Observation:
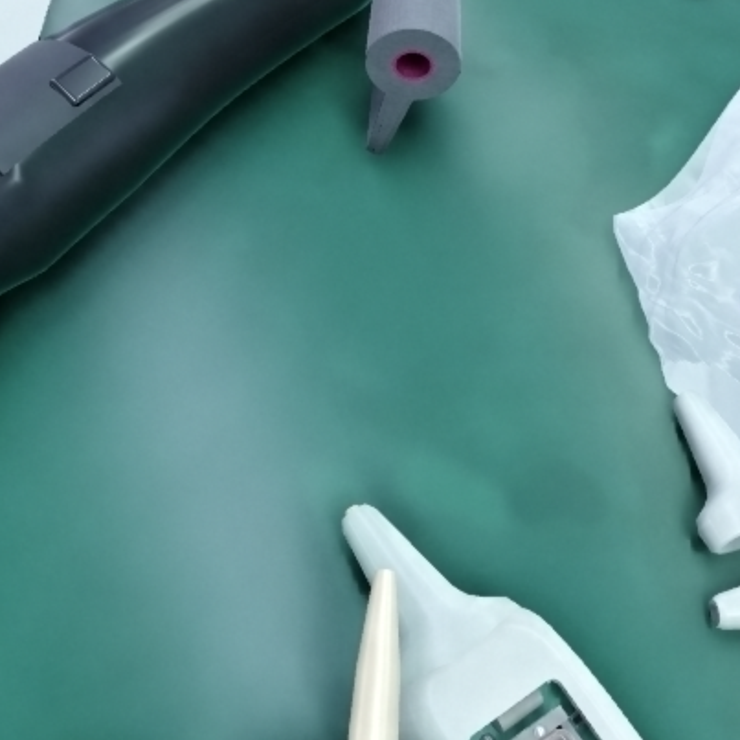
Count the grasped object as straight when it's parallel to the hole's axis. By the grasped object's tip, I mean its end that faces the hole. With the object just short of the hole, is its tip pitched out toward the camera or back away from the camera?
Out toward the camera

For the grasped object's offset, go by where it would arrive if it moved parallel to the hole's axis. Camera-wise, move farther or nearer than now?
Farther
